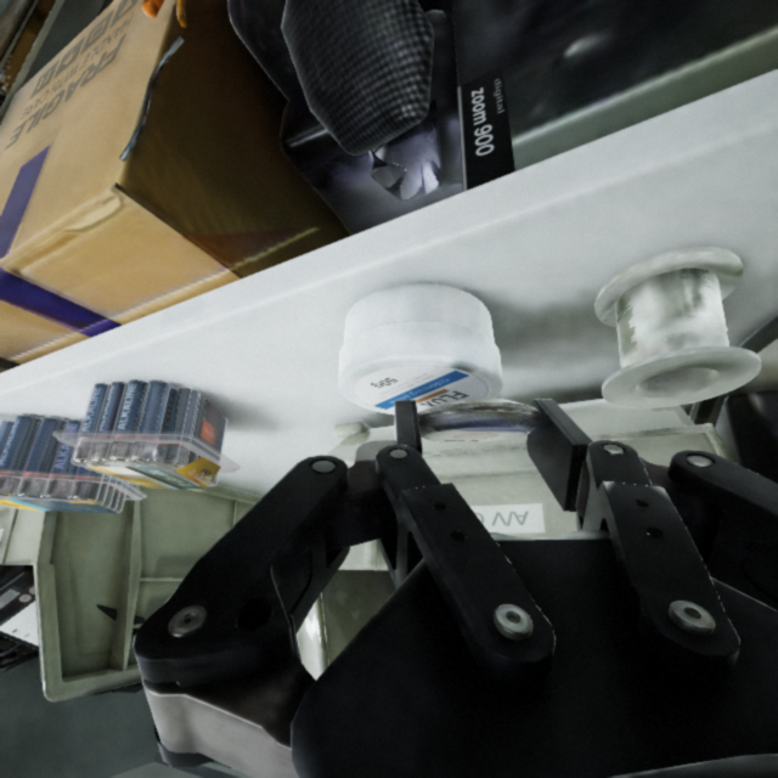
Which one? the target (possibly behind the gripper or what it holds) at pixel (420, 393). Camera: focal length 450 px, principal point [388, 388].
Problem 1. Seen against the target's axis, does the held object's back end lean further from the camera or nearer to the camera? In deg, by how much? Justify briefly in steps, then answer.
If it were straight, the held object would be seen about 70° from end-on
It's seen about 78° from end-on
Its back end leans 78 - 70 = 8° further from the camera, so its leading end points nearer to the camera
=> further, 8°
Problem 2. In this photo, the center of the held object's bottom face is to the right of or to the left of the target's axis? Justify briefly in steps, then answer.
Leading end at [473, 405], target at [420, 393]
Gap along the axis ≈ 5.8 mm
Pushed straight on, it lands at [472, 390]
Its miss has a component of 51.9 px to the right
Scale that way ≈ 2.82 px/mm
Offset = 51.9 / 2.82 = 18.4 mm
=> right
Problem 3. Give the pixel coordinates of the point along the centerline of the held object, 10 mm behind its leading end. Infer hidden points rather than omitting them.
[475, 434]
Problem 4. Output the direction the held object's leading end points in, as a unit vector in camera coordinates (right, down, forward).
[-0.02, -0.97, 0.25]
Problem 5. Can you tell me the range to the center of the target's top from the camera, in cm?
16.3 cm
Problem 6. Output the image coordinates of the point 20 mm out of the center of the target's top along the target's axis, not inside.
[420, 447]
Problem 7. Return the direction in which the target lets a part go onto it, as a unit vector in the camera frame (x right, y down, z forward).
[0.02, -0.92, 0.39]
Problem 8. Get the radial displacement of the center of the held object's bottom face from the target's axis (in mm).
18.5 mm
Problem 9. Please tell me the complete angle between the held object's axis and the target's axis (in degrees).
9°
